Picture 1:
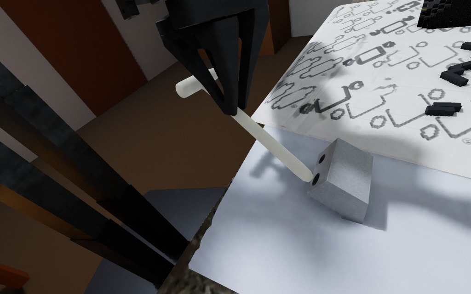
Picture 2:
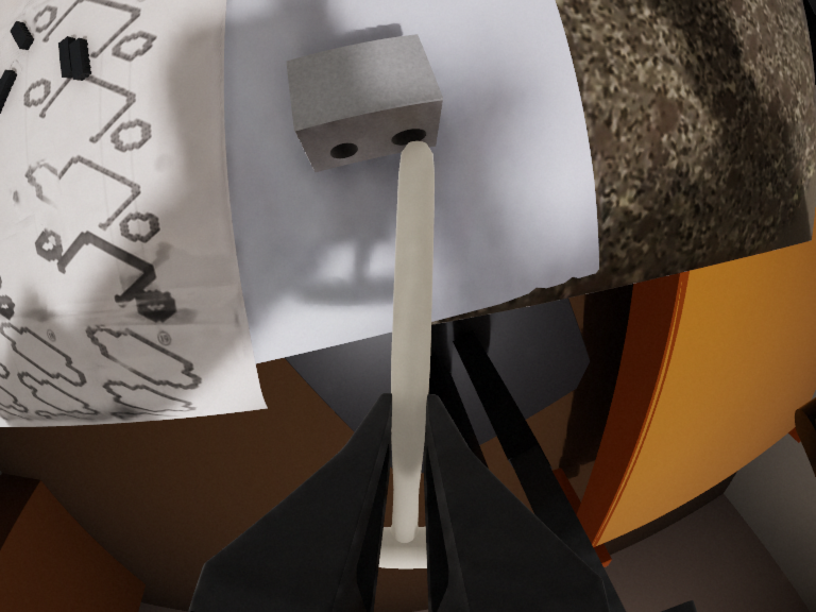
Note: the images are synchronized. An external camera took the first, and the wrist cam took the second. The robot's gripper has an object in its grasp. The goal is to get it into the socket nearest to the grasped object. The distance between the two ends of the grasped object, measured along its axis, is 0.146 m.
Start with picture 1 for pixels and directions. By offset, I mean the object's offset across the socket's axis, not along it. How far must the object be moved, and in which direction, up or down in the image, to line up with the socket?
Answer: 2.1 mm up
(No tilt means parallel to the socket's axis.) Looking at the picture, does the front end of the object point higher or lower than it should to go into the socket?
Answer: lower
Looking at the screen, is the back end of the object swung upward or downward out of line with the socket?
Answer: upward
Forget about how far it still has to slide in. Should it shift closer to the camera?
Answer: No
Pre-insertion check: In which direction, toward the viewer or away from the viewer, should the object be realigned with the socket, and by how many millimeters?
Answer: Away from the viewer, 0.9 mm
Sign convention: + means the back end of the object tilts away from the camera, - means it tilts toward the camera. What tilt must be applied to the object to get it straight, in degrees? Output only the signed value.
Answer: -9
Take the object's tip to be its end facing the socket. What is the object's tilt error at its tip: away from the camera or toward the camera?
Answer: The tip is off by 9° toward the camera.
